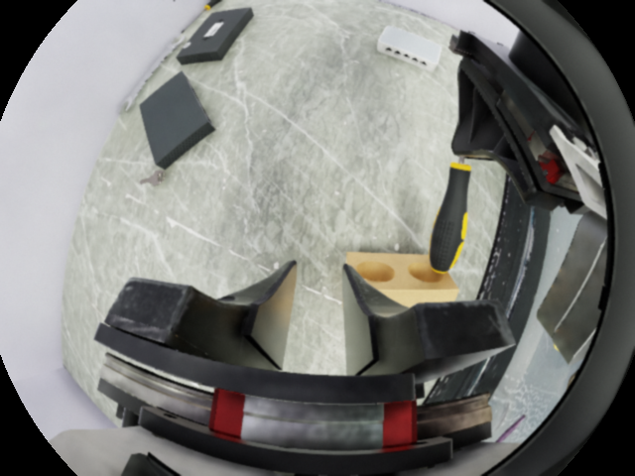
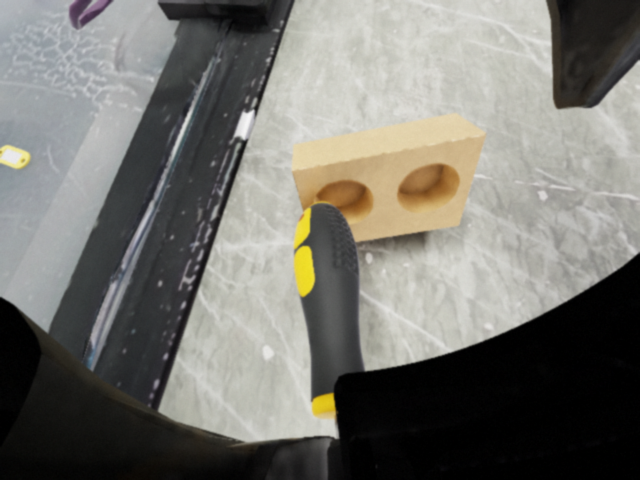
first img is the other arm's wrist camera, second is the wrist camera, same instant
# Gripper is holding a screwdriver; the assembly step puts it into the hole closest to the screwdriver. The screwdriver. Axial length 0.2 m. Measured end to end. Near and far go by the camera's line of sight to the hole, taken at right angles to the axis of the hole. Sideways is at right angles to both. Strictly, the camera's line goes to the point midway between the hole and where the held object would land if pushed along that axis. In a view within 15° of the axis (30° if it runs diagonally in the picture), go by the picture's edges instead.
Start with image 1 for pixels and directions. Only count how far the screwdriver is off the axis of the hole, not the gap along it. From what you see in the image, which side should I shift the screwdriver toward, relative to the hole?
The left
